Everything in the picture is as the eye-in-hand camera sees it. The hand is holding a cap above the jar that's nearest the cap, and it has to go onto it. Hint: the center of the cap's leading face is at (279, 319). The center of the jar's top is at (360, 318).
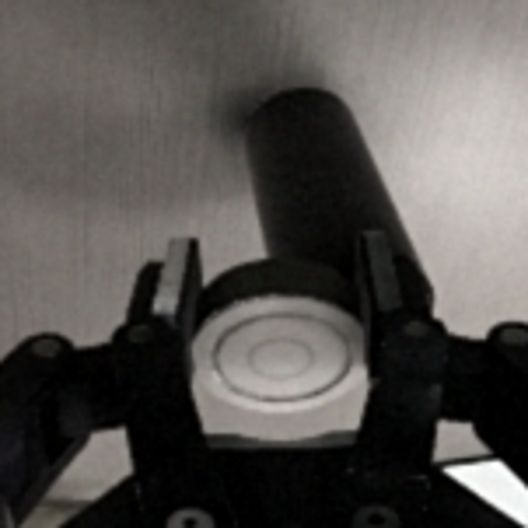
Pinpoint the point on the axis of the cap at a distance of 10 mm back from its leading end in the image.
(280, 350)
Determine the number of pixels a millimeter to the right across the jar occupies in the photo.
3.9
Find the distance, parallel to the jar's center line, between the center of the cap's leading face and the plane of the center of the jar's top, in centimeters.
0.99 cm
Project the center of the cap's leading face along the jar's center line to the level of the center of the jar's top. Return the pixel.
(273, 290)
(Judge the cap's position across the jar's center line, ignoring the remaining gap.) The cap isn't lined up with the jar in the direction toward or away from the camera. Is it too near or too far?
Too near
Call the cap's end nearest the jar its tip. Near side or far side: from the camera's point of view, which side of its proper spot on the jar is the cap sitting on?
Near side
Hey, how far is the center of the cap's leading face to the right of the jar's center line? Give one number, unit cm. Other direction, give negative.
-1.92
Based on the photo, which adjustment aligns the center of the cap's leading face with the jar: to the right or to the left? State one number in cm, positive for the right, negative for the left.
1.92
